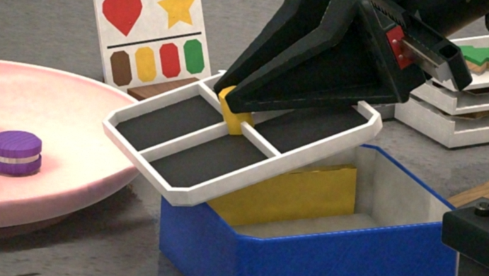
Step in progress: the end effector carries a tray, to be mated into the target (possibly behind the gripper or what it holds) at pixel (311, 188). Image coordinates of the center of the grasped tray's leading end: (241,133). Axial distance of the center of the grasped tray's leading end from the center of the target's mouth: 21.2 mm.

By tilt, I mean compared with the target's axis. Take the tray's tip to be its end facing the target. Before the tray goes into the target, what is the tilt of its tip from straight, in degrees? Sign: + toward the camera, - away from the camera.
-7.4°
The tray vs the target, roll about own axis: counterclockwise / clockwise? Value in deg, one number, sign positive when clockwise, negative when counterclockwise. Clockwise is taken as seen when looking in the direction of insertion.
-0.2
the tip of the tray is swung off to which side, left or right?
right
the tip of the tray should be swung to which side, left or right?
left
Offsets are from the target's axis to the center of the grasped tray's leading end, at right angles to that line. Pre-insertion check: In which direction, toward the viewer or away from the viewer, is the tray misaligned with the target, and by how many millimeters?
Away from the viewer, 13 mm
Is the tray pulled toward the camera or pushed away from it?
pushed
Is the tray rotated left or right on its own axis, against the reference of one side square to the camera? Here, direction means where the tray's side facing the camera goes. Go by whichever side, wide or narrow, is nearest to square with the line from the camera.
Right
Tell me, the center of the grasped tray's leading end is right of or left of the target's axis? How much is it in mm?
Left, 35 mm
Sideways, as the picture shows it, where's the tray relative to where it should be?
Too far left
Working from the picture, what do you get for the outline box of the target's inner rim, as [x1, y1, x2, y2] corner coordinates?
[161, 141, 467, 240]
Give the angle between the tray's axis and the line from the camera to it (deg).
64.6°
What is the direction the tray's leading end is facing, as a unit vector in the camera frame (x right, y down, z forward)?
[0.18, 0.88, 0.43]
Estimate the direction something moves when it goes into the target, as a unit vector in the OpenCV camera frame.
[-0.06, 0.94, 0.32]
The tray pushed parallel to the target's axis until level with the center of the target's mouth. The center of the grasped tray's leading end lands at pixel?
(239,174)
